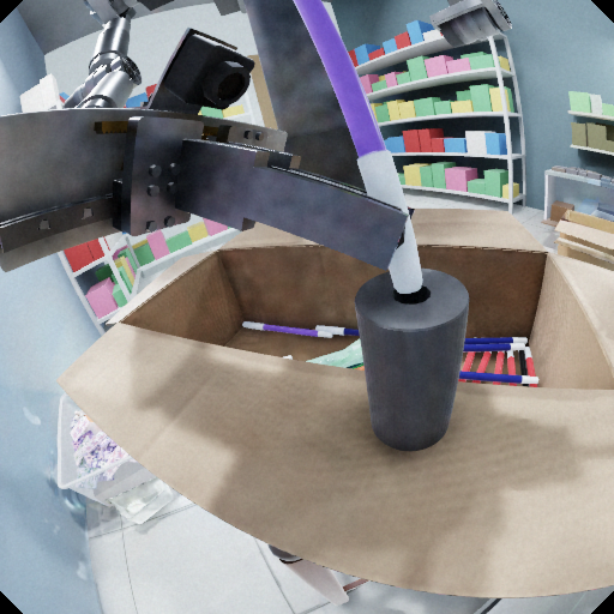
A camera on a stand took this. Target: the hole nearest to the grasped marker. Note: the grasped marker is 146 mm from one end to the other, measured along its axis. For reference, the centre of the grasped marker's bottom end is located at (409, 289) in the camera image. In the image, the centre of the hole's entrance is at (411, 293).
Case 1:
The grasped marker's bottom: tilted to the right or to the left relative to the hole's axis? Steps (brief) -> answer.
Bottom at (409, 289)
50 mm back along its center line: (362, 123)
If it were straight, that would be at (387, 110)
The difference has a component of 29.2 px to the left
At about 3.8 px/mm, that's 29.2 / 3.8 = 7.7 mm
Its top leans asin(7.7 / 50) = 9° that way, so its bottom points to the right
So: Right

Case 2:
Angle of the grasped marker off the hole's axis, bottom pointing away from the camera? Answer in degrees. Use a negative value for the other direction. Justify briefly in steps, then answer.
If it were straight, the grasped marker would be seen about 60° from end-on
It's seen about 72° from end-on
Its top leans 72 - 60 = 12° further from the camera, so its bottom points nearer to the camera
So: -12

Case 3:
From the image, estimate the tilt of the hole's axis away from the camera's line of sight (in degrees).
59 degrees

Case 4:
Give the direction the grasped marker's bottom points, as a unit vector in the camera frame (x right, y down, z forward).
[0.30, 0.91, 0.27]

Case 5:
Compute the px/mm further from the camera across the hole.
1.7

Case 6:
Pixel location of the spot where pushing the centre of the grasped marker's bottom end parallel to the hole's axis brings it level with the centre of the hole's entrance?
(409, 292)

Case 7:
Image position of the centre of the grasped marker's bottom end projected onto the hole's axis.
(411, 290)

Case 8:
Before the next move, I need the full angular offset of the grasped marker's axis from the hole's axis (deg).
15 degrees
